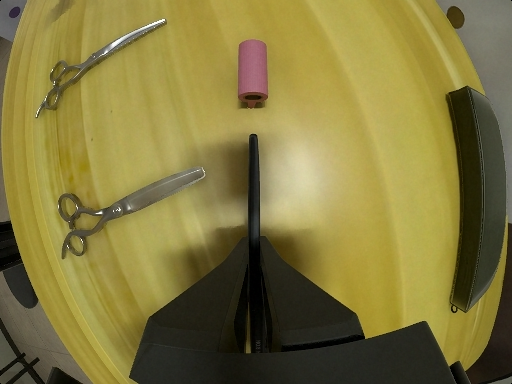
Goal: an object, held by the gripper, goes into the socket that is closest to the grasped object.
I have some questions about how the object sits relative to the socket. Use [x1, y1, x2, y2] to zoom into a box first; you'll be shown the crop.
[160, 50, 320, 210]
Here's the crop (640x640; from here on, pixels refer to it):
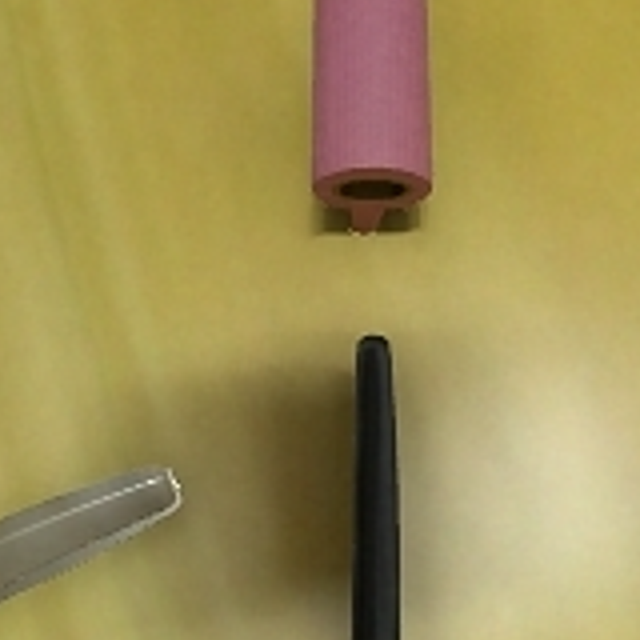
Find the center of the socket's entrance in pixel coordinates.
[372, 190]
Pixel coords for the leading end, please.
[373, 334]
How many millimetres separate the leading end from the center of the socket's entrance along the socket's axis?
24.1 mm
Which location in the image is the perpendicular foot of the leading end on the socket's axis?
[373, 346]
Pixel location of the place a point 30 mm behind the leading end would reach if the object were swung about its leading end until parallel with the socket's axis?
[376, 558]
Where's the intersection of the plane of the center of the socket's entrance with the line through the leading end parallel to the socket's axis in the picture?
[371, 169]
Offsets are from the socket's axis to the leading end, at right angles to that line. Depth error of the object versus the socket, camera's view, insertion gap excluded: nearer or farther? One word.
nearer
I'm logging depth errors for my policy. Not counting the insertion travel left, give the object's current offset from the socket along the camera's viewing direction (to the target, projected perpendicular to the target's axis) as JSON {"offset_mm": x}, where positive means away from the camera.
{"offset_mm": -8.0}
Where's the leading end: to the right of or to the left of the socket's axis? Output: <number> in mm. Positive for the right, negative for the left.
0.0
